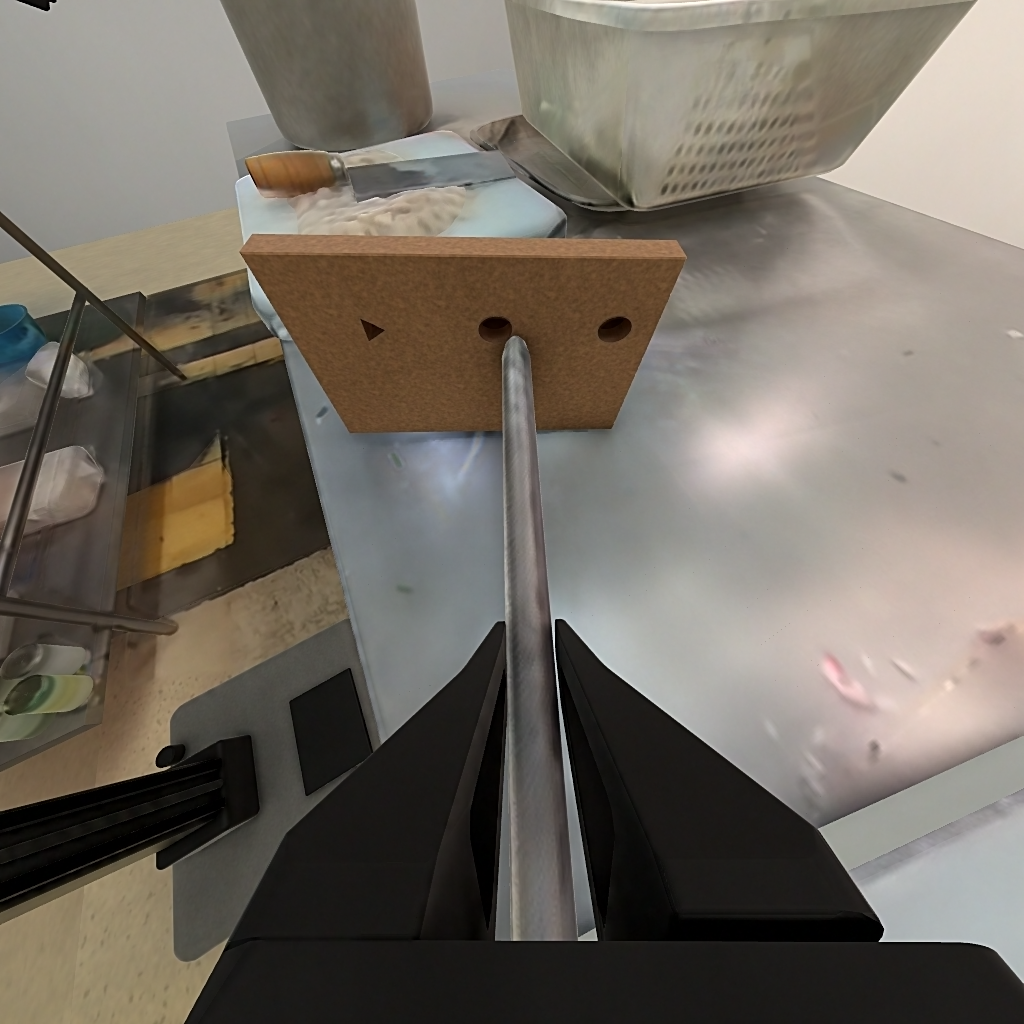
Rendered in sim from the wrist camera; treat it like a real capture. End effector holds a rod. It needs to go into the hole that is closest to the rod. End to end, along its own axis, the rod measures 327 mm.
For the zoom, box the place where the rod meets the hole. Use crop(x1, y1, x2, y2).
crop(440, 270, 580, 410)
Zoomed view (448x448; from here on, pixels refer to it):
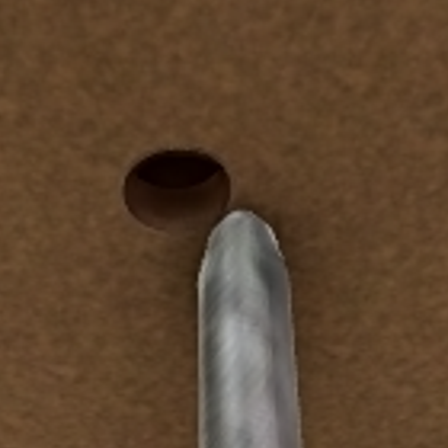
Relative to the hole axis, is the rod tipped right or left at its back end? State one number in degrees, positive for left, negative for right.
1
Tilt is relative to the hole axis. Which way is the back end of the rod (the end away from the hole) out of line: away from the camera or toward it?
Away from the camera
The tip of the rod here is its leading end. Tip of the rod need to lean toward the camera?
No
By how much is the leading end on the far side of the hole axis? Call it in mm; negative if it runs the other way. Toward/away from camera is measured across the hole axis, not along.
5
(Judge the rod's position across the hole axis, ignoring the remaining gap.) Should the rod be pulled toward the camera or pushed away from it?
pulled
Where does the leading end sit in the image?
(240, 222)
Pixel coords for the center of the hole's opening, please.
(177, 192)
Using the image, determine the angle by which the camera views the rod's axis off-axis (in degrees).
38°
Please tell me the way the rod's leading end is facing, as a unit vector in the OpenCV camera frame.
[-0.03, -0.91, 0.40]
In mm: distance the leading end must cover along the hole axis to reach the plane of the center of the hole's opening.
2 mm
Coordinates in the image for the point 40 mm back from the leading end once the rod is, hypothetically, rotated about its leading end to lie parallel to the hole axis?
(255, 390)
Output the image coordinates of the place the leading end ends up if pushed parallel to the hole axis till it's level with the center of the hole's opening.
(240, 215)
